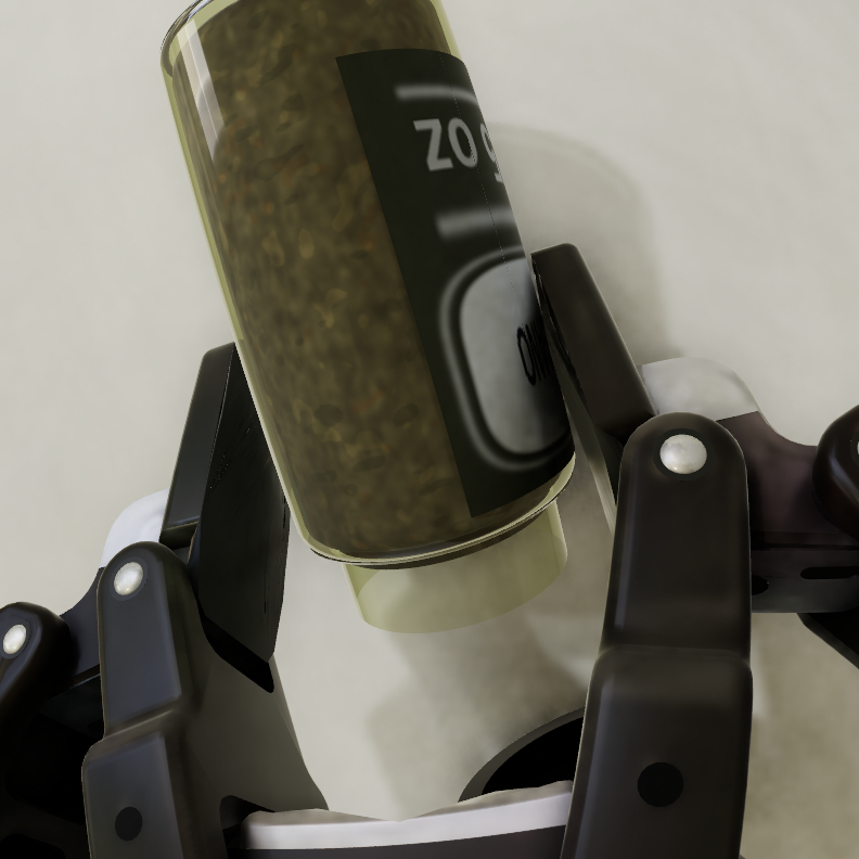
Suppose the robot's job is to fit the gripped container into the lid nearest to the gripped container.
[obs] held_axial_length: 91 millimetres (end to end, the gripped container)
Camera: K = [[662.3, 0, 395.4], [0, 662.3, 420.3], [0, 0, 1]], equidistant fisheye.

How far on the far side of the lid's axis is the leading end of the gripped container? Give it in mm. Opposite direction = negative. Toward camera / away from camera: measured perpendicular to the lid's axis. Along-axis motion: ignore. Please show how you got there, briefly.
Leading end at [460, 574], lid at [577, 764]
Gap along the axis ≈ 37.8 mm
Pushed straight in, it lands at [551, 766]
Its miss has a component of 8.6 px away from the camera
Scale that way ≈ 2.64 px/mm
Offset = 8.6 / 2.64 = 3.3 mm
Answer: 3.3
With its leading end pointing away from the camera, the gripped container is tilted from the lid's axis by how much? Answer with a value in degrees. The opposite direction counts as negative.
15
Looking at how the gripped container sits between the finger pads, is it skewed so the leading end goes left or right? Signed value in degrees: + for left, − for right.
0
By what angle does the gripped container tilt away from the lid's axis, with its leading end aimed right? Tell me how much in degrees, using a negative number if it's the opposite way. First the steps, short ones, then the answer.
Leading end at [460, 574]
50 mm back along its center line: [369, 263]
If it were straight, that would be at [329, 295]
The difference has a component of 48.0 px right
At about 6.46 px/mm, that's 48.0 / 6.46 = 7.4 mm
Its tail end leans asin(7.4 / 50) = 9° that way, so its leading end points left
Answer: -9
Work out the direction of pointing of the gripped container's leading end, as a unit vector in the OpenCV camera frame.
[0.28, 0.94, 0.17]
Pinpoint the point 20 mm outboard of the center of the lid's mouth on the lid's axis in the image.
[531, 664]
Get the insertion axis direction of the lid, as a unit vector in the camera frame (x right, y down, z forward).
[0.42, 0.90, -0.10]
